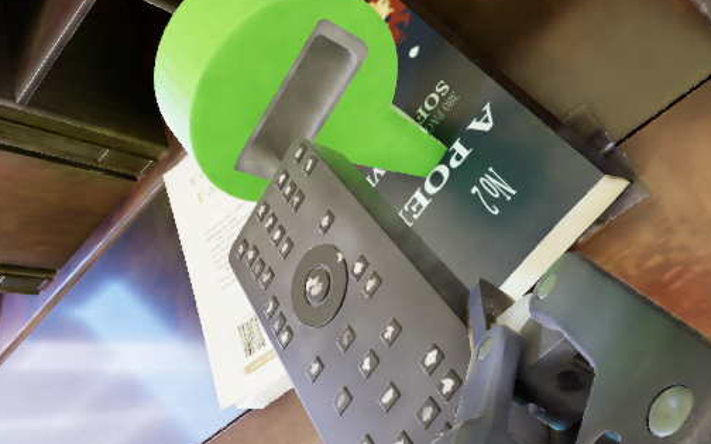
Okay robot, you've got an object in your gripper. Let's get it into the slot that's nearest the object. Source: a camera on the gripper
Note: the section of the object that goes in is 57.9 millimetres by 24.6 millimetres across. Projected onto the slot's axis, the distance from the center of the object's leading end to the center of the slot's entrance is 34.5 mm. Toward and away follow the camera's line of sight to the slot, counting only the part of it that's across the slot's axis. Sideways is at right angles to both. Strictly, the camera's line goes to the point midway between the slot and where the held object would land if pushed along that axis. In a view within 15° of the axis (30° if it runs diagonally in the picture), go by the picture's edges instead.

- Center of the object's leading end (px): (283, 203)
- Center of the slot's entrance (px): (302, 107)
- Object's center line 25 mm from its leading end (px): (309, 240)
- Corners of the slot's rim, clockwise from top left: (317, 32), (361, 56), (288, 172), (242, 158)
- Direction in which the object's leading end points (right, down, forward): [-0.45, -0.55, 0.70]
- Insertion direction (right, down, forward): [-0.54, -0.60, 0.59]
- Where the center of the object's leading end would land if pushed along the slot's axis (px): (243, 155)
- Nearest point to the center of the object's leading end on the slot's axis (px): (346, 151)
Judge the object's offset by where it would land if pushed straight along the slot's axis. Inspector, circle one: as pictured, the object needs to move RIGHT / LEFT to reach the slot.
Right
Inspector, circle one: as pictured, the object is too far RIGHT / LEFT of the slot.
Left
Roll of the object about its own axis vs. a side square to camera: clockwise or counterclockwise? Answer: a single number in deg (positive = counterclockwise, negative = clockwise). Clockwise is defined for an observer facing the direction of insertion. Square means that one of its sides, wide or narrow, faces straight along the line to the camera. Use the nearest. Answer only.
30
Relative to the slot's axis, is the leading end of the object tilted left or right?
Right
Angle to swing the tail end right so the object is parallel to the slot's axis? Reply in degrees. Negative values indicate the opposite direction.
2
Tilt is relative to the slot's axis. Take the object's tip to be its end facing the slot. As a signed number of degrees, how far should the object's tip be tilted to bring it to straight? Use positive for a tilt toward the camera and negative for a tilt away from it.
+8°
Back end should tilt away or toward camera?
away
